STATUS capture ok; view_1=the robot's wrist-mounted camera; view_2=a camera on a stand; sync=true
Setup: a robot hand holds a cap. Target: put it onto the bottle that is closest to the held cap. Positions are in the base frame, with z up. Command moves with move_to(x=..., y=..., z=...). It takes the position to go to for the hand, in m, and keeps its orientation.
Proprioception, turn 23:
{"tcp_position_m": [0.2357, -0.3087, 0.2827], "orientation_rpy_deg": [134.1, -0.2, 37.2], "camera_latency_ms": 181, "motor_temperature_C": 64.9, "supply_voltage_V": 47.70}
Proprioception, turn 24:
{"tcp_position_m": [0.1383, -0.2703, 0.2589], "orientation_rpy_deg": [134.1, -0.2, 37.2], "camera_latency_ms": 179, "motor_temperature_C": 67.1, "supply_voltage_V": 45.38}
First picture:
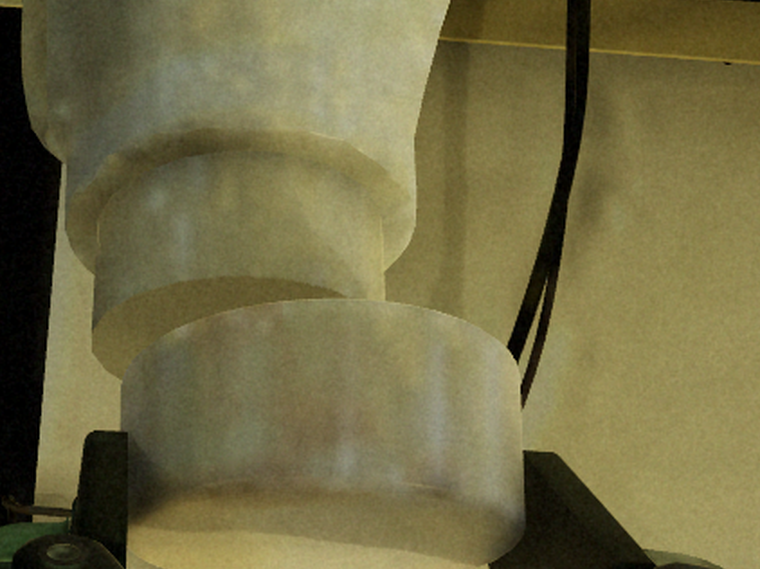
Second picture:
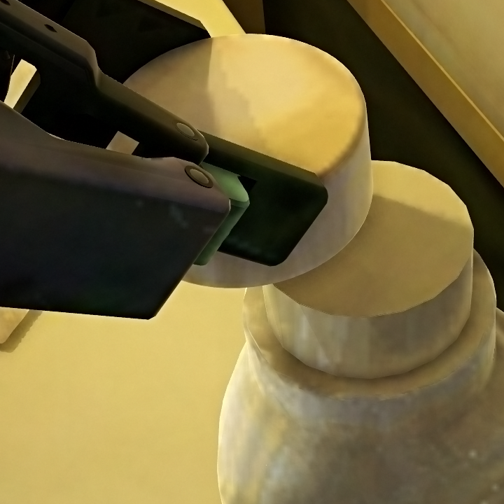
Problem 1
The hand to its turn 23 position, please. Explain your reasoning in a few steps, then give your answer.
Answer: Now at [0.1383, -0.2703, 0.2589]
Move by [0.0974, -0.0384, 0.0238]
x: 0.1383 + 0.0974 = 0.2357
y: -0.2703 - 0.0384 = -0.3087
z: 0.2589 + 0.0238 = 0.2827
Final answer: move_to(x=0.2357, y=-0.3087, z=0.2827)
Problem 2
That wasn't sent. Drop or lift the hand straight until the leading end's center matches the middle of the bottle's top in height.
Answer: move_to(x=0.1383, y=-0.2703, z=0.2402)
